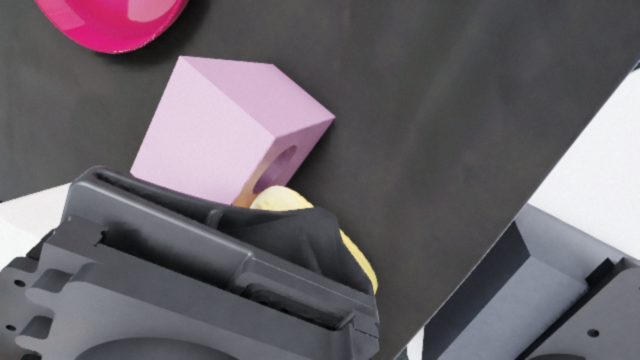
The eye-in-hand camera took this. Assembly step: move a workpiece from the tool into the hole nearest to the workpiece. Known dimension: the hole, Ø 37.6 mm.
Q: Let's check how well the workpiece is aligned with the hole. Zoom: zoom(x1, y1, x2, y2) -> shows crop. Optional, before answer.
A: zoom(160, 110, 360, 310)
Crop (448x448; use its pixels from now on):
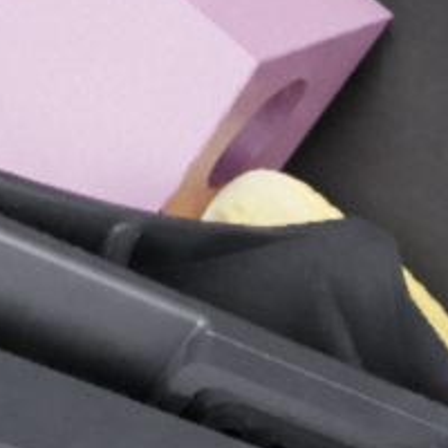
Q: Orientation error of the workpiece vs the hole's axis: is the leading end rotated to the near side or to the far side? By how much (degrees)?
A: far side, 1 deg
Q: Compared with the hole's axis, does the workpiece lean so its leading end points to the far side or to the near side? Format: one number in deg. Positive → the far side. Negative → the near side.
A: +1
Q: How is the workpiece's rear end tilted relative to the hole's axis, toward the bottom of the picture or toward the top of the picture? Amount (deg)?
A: up, 2 deg
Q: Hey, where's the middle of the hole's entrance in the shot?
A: (258, 134)
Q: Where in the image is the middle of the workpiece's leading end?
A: (217, 197)
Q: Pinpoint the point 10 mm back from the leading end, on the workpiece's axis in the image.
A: (247, 222)
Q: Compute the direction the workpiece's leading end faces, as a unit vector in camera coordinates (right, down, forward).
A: [-0.77, -0.63, 0.09]
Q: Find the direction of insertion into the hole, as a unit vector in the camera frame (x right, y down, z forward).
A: [-0.76, -0.65, 0.08]
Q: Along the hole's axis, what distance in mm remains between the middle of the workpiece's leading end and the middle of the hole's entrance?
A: 2.8 mm
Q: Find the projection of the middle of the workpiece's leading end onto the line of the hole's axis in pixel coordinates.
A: (266, 140)
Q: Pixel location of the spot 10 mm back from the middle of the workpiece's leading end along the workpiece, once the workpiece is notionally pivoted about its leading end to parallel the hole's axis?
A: (246, 223)
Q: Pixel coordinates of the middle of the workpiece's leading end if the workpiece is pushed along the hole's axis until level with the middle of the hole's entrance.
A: (209, 190)
